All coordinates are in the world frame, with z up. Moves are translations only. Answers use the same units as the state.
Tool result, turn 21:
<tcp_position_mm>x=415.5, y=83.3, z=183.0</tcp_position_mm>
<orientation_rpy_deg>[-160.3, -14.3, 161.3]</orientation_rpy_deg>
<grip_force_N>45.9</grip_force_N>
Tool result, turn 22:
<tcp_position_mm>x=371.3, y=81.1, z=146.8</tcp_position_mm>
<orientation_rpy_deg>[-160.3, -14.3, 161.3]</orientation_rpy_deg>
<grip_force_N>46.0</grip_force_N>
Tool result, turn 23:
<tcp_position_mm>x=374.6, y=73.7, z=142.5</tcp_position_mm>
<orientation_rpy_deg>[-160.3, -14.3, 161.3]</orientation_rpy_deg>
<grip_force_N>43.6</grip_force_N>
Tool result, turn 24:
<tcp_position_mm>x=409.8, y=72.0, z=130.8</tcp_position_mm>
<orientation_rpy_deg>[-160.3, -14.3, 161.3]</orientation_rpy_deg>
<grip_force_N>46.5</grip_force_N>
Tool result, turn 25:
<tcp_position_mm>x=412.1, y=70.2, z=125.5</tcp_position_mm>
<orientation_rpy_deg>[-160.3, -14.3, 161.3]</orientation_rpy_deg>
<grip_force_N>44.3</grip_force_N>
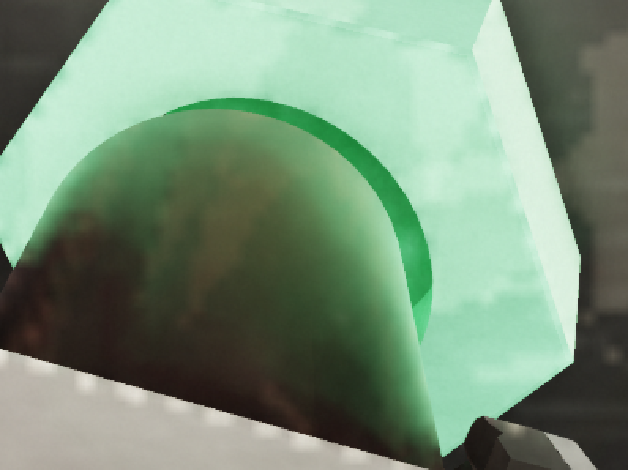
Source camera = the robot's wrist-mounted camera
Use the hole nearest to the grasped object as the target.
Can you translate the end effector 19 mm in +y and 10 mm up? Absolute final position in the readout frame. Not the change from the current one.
x=412.1, y=89.2, z=135.5

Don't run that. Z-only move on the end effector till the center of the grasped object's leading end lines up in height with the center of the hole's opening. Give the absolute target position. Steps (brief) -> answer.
Now at x=412.1, y=70.2, z=125.5
Move by x=0.0, y=0.0, z=-15.3
x: 412.1 + 0.0 = 412.1
y: 70.2 + 0.0 = 70.2
z: 125.5 - 15.3 = 110.2
=> x=412.1, y=70.2, z=110.2
